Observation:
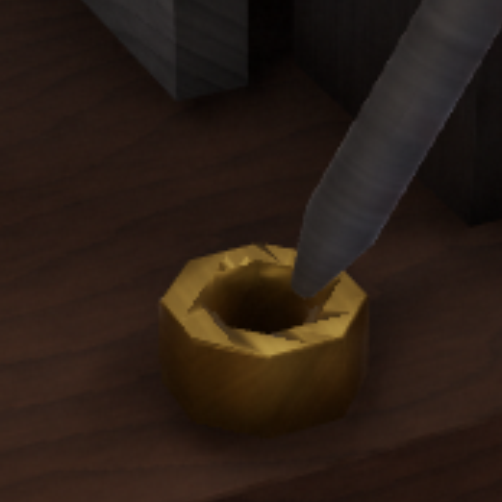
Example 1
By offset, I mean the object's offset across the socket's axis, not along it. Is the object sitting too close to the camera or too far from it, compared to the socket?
Too close
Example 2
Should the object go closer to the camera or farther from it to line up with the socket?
Farther
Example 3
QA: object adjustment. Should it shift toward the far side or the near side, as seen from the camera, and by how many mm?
Far side, 4 mm
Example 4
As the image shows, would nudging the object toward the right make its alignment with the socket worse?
Yes
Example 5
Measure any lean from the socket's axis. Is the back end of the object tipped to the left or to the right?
right
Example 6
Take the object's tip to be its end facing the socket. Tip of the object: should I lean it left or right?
Right.
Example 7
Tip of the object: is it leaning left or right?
Left.
